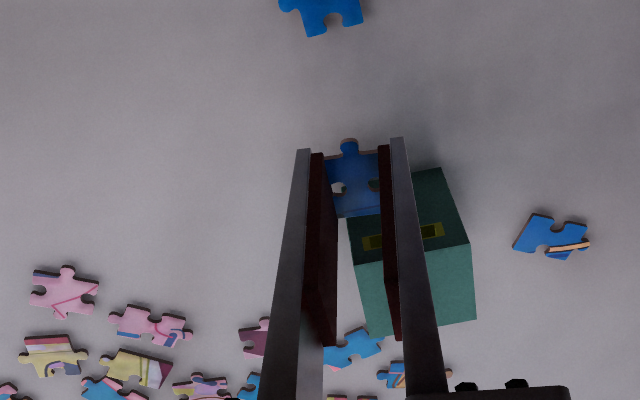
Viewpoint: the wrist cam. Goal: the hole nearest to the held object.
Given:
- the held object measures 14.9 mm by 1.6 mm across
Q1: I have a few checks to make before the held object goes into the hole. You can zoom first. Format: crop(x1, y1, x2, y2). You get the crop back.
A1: crop(260, 60, 470, 270)
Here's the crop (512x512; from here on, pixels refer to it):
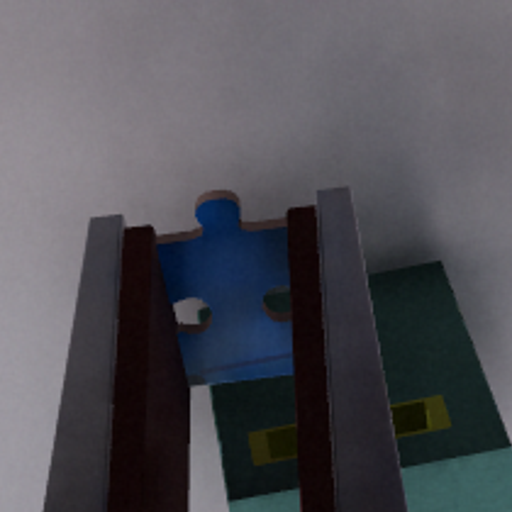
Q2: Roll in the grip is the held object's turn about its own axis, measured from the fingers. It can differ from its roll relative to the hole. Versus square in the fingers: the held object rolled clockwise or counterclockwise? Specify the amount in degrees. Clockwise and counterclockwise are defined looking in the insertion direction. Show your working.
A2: Across its leading end, its midline runs from (183, 383) to (319, 366)
Square in the fingers, that would run from (183, 382) to (319, 367)
So it's rolled about 2° counterclockwise
Final answer: Counterclockwise, 2°
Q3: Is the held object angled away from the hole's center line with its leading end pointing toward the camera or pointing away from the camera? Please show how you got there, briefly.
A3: Leading end at (250, 375)
20 mm back along its center line: (222, 232)
If it were straight, that would be at (220, 224)
The difference has a component of 7.9 px toward the camera
At about 5.5 px/mm, that's 7.9 / 5.5 = 1.4 mm
Its tail end leans asin(1.4 / 20) = 4° that way, so its leading end points away from the camera
Final answer: Away
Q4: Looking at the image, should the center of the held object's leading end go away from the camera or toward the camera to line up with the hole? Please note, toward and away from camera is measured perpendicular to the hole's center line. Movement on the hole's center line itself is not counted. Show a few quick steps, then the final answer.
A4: Leading end at (250, 375), hole at (348, 430)
Gap along the axis ≈ 8.0 mm
Pushed straight in, it lands at (262, 429)
Its miss has a component of 15.3 px away from the camera
Scale that way ≈ 5.94 px/mm
Offset = 15.3 / 5.94 = 2.6 mm
Final answer: Toward
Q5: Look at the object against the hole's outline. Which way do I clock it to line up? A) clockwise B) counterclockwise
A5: B
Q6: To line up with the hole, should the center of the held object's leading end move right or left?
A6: Right
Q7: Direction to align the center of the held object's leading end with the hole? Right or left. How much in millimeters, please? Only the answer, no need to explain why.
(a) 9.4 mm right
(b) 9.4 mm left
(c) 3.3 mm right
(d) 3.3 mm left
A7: a
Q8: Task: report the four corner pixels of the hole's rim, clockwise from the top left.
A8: (265, 432), (424, 401), (433, 427), (271, 459)
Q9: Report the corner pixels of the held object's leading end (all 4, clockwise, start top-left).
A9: (183, 378), (318, 361), (319, 371), (183, 388)
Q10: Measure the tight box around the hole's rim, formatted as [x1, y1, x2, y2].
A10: [265, 401, 433, 459]
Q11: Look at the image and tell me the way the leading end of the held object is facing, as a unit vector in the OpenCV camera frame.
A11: [0.18, 0.73, 0.66]
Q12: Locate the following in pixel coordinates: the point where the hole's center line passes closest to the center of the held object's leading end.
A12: (339, 374)
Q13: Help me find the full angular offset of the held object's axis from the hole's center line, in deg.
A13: 4°
